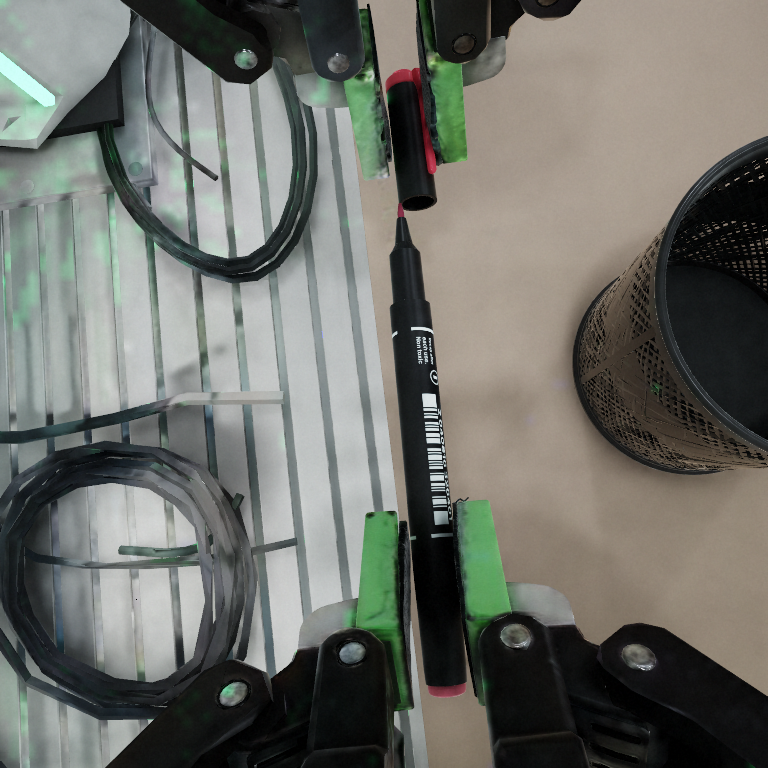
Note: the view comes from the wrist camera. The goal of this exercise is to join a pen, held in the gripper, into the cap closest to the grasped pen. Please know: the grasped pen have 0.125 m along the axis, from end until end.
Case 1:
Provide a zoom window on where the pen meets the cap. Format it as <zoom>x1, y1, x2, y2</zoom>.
<zoom>340, 170, 470, 300</zoom>
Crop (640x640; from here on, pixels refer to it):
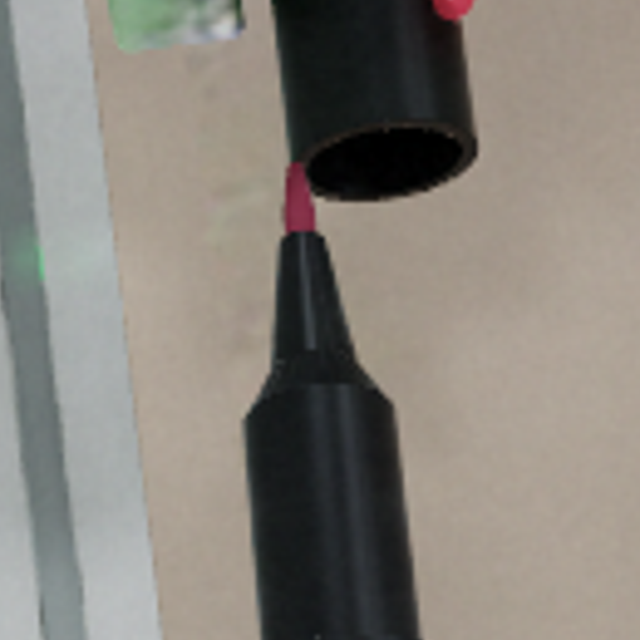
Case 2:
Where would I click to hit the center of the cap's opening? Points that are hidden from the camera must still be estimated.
(384, 162)
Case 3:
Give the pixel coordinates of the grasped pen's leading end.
(294, 163)
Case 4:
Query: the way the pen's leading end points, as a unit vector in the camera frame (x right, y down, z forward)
[-0.08, -0.96, 0.27]
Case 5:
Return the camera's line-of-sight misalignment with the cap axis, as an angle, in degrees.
66
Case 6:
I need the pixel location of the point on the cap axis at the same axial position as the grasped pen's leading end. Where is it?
(385, 168)
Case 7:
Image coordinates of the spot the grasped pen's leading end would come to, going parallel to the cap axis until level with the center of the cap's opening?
(293, 157)
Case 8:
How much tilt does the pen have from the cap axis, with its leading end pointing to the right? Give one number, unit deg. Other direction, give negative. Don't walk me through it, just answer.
1
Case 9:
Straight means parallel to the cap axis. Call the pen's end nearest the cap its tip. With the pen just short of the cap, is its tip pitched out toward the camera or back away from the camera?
Back away from the camera
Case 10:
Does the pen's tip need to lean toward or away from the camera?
It needs to lean toward the camera.
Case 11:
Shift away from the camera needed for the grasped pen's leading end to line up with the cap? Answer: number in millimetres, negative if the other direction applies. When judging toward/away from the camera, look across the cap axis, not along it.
2.5
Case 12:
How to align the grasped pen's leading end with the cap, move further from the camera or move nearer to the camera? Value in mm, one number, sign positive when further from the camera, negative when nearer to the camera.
2.5
